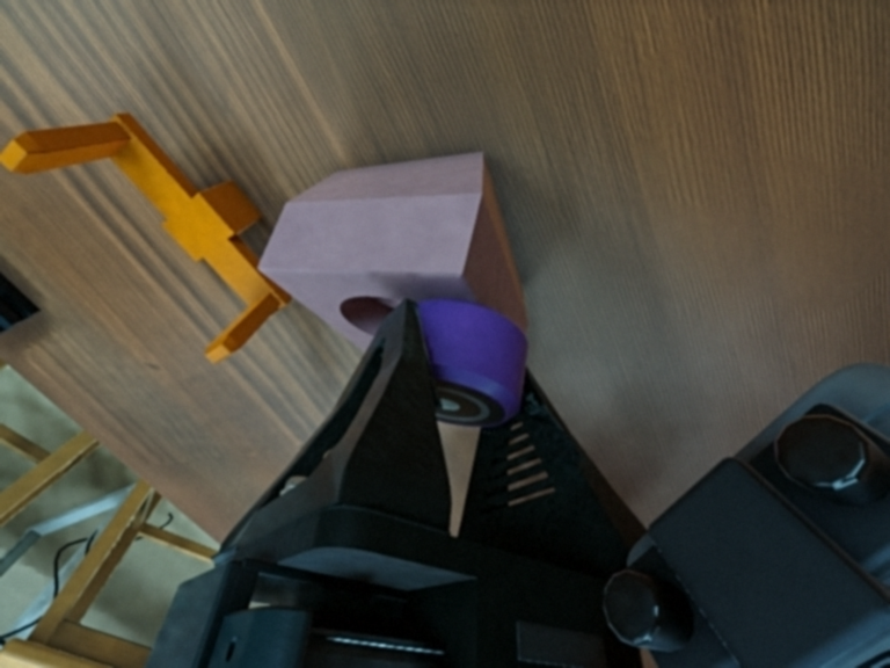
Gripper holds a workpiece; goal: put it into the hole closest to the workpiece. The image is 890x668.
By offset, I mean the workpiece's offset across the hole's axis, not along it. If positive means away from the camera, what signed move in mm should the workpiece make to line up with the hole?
+19.5 mm

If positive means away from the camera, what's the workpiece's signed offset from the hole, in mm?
-19.5 mm

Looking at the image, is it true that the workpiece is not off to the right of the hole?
No

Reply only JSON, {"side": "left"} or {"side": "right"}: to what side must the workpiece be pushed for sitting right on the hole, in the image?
{"side": "left"}

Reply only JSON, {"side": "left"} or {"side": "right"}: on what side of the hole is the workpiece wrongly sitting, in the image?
{"side": "right"}

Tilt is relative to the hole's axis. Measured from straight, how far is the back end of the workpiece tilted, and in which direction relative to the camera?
7.4°, toward the camera
